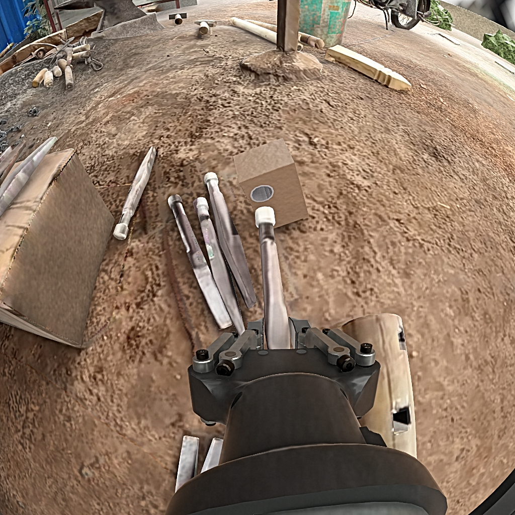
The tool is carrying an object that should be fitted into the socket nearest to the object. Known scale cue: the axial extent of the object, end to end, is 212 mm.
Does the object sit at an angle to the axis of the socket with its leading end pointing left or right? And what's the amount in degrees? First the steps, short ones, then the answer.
Leading end at (264, 211)
50 mm back along its center line: (268, 252)
If it were straight, that would be at (274, 249)
The difference has a component of 6.8 px left
At about 1.05 px/mm, that's 6.8 / 1.05 = 6.5 mm
Its tail end leans asin(6.5 / 50) = 7° that way, so its leading end points right
Answer: Right, 7°

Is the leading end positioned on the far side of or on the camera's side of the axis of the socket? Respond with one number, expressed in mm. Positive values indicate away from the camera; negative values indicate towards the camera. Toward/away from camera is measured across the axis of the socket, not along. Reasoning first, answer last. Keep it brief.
Leading end at (264, 211), socket at (262, 193)
Gap along the axis ≈ 20.0 mm
Pushed straight in, it lands at (260, 197)
Its miss has a component of 3.6 px away from the camera
Scale that way ≈ 0.63 px/mm
Offset = 3.6 / 0.63 = 5.7 mm
Answer: 5.7

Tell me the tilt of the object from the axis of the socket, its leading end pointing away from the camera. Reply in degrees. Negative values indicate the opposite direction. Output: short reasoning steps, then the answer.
If it were straight, the object would be seen about 49° from end-on
It's seen about 52° from end-on
Its tail end leans 52 - 49 = 3° away from the camera, so its leading end points towards the camera
Answer: -3
